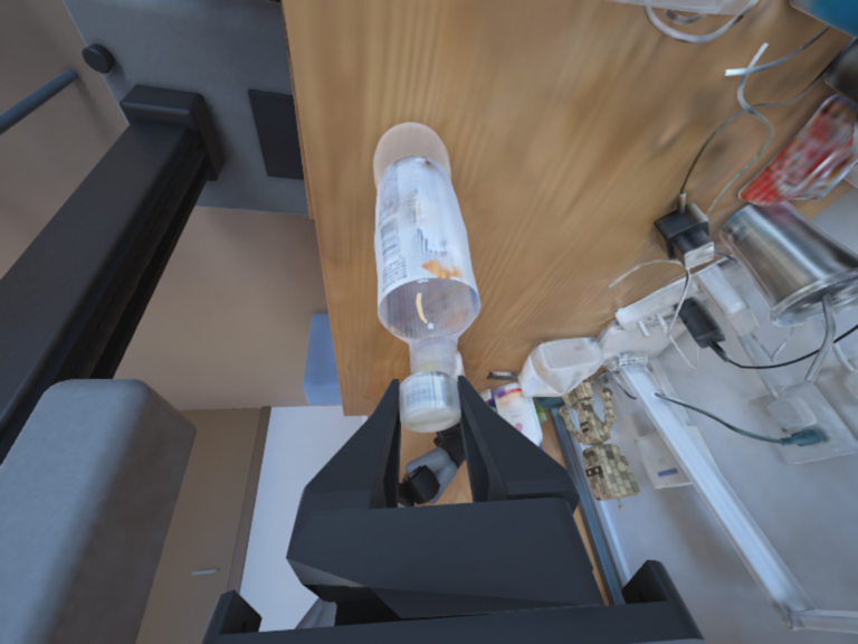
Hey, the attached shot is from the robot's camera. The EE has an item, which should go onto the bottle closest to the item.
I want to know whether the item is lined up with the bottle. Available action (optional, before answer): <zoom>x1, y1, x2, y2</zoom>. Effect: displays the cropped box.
<zoom>370, 330, 490, 450</zoom>
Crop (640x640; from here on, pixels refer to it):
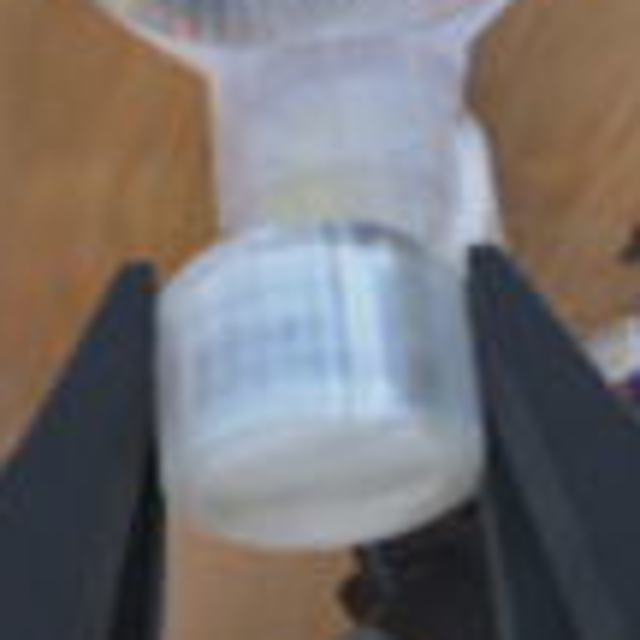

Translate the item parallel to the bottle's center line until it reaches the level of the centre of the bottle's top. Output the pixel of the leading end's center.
(301, 230)

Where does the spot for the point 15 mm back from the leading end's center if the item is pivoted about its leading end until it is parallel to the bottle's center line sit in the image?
(323, 450)

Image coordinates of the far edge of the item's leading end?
(316, 363)

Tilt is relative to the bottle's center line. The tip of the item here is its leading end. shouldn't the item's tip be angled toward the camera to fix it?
yes

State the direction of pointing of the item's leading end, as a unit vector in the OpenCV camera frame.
[-0.09, -0.75, 0.66]

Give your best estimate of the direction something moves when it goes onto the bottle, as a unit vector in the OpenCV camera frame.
[-0.10, -0.82, 0.56]

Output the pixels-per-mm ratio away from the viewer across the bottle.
4.5

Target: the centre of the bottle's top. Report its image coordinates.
(344, 222)

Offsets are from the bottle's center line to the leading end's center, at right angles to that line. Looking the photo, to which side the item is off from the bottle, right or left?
Left

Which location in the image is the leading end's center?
(307, 293)

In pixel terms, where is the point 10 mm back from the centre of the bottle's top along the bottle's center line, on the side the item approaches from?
(356, 321)

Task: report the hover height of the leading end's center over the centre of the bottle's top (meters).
0.007 m

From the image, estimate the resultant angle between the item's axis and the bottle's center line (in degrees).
7°
